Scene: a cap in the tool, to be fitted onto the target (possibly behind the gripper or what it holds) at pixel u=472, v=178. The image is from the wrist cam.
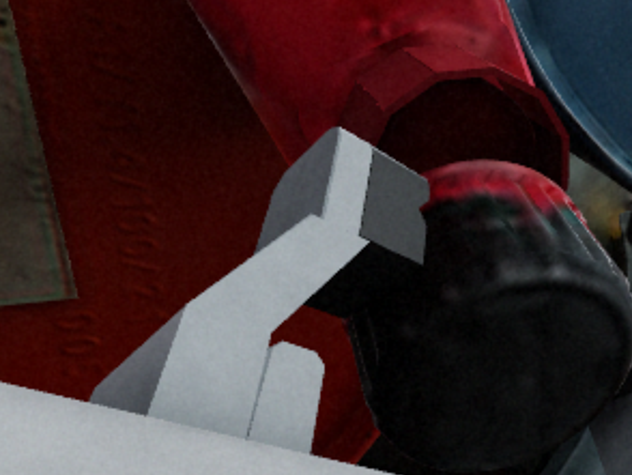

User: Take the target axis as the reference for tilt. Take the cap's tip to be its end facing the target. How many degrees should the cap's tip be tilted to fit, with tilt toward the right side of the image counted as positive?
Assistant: -4°

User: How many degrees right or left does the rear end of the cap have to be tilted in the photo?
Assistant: 4° right.

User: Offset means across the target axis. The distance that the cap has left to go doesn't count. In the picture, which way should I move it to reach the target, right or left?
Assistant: right

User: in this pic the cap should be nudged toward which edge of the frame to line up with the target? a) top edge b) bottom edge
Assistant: a

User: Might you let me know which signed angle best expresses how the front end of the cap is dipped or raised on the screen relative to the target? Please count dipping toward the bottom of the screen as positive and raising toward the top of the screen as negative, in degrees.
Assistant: -5°

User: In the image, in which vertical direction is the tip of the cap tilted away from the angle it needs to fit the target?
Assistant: Up
